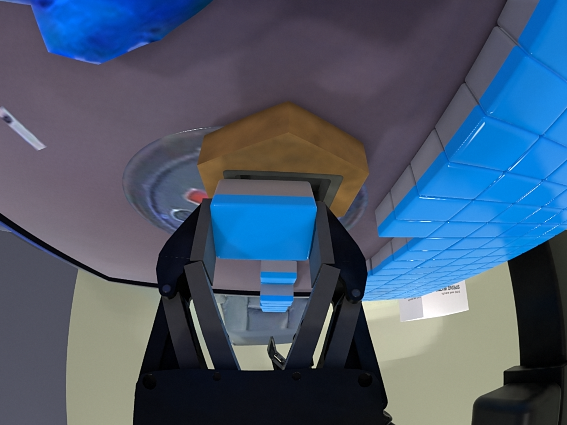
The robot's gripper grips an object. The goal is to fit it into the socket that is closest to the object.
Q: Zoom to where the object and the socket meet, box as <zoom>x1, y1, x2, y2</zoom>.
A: <zoom>110, 70, 330, 290</zoom>
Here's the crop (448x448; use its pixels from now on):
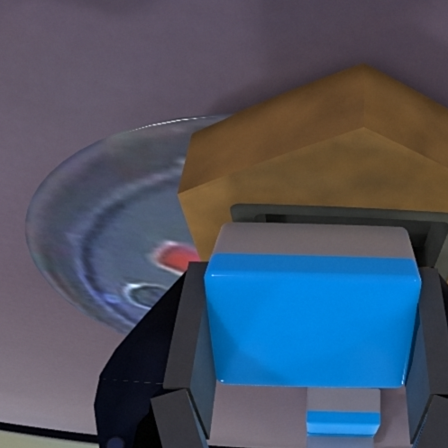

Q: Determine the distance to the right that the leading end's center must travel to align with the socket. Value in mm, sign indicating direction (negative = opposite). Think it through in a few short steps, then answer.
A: Leading end at [313, 278], socket at [349, 254]
Gap along the axis ≈ 11.8 mm
Pushed straight in, it lands at [314, 243]
Its miss has a component of 34.7 px to the left
Scale that way ≈ 3.3 px/mm
Offset = 34.7 / 3.3 = 10.5 mm
So: +10.5

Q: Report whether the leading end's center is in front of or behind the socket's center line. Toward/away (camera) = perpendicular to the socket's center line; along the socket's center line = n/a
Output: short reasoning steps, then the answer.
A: Leading end at [313, 278], socket at [349, 254]
Gap along the axis ≈ 11.8 mm
Pushed straight in, it lands at [314, 243]
Its miss has a component of 9.4 px toward the viewer
Scale that way ≈ 1.69 px/mm
Offset = 9.4 / 1.69 = 5.6 mm
So: in front

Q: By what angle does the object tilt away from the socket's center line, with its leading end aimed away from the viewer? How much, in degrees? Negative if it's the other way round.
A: +30

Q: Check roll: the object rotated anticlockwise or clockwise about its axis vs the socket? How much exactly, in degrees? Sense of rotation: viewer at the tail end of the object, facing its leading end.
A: 0°

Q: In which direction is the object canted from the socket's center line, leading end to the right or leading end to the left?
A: left

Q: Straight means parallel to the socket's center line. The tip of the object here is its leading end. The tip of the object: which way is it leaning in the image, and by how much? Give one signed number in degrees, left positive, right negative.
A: 2°

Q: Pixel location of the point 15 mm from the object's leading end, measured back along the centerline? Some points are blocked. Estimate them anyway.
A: [312, 309]

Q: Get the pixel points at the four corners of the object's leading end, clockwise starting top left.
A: [220, 220], [408, 225], [394, 330], [229, 326]

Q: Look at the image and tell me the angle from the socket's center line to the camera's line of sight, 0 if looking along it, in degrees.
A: 60

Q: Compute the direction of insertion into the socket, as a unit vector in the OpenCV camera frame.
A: [0.01, -0.89, 0.45]

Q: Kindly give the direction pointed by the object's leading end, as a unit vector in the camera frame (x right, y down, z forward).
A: [-0.05, -0.56, 0.83]

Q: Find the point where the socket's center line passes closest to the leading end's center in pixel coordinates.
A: [348, 288]
